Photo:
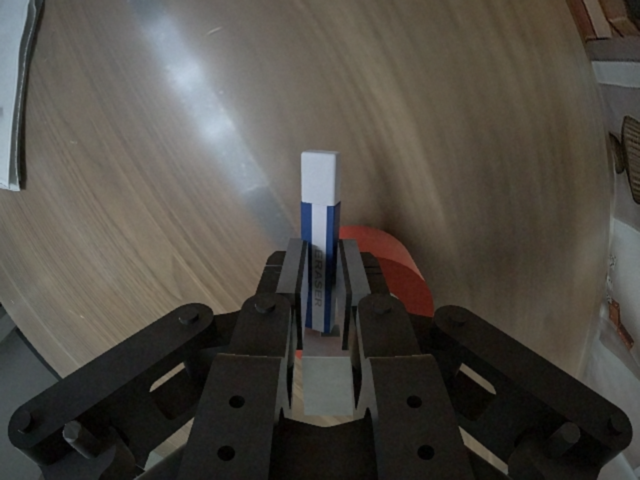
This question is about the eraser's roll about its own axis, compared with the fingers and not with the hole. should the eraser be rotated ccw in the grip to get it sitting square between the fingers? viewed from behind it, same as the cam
yes
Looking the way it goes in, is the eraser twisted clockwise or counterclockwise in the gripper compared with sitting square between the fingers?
It's twisted clockwise in the gripper.
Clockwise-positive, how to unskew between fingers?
-22°
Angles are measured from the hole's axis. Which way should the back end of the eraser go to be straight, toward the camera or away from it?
Away from the camera, by 2°.
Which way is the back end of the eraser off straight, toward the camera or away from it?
Toward the camera, by 2°.
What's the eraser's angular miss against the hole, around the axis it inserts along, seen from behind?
21 degrees clockwise
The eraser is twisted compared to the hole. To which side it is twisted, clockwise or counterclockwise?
Clockwise
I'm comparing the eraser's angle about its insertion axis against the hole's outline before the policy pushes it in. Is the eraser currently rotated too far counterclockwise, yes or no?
No.
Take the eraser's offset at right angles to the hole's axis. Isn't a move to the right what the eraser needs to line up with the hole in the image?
Yes
